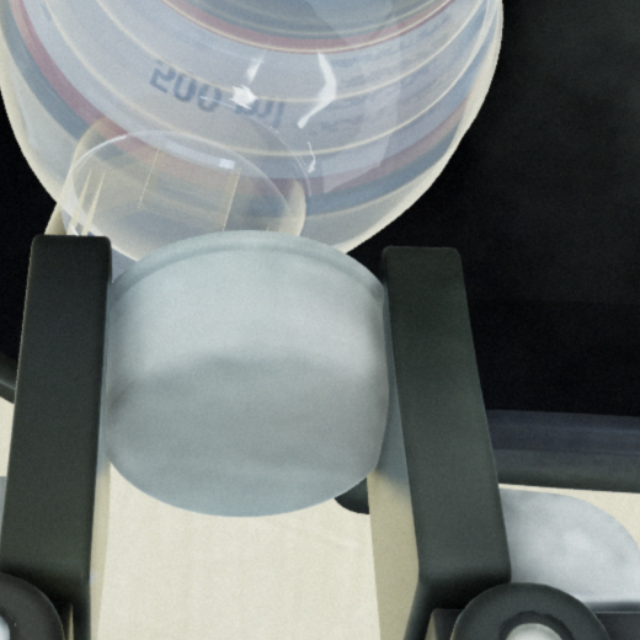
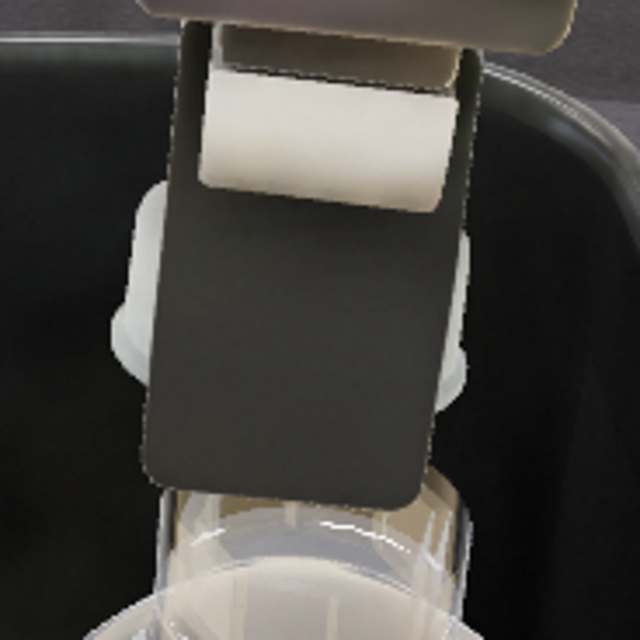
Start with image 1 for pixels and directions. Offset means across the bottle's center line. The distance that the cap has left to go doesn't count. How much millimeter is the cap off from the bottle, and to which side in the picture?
9 mm to the right
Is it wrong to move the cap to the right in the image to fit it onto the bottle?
Yes
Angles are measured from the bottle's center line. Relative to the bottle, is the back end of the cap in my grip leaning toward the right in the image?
Yes
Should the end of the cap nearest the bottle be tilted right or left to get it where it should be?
right
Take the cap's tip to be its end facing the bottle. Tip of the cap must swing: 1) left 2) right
2
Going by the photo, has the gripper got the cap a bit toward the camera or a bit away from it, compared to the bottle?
A bit toward the camera, 5 mm.
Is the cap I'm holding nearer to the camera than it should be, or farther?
It's nearer than it should be.
